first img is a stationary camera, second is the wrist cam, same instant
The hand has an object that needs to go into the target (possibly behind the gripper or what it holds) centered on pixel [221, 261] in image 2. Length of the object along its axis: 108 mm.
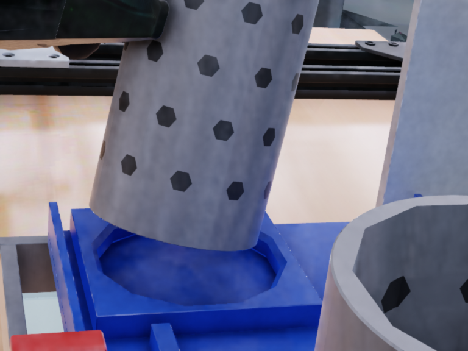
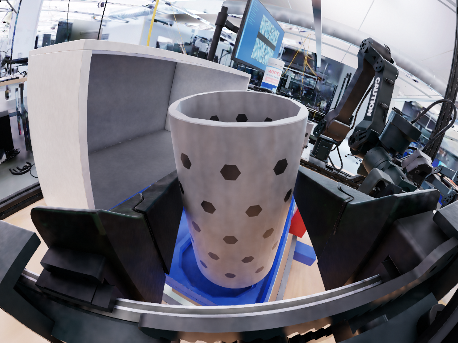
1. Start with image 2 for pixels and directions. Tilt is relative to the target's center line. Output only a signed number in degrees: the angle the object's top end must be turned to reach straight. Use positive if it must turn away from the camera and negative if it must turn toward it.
10.1
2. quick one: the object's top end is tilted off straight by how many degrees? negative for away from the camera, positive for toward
+10.1°
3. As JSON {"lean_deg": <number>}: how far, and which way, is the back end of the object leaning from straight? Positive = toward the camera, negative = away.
{"lean_deg": 10.1}
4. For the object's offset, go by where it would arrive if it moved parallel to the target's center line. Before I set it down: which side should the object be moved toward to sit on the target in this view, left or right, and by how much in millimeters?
Left, 7 millimeters
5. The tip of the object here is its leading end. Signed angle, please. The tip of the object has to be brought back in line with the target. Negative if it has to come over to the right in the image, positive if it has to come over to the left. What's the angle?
12.2°
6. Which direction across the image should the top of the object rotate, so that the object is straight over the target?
Right
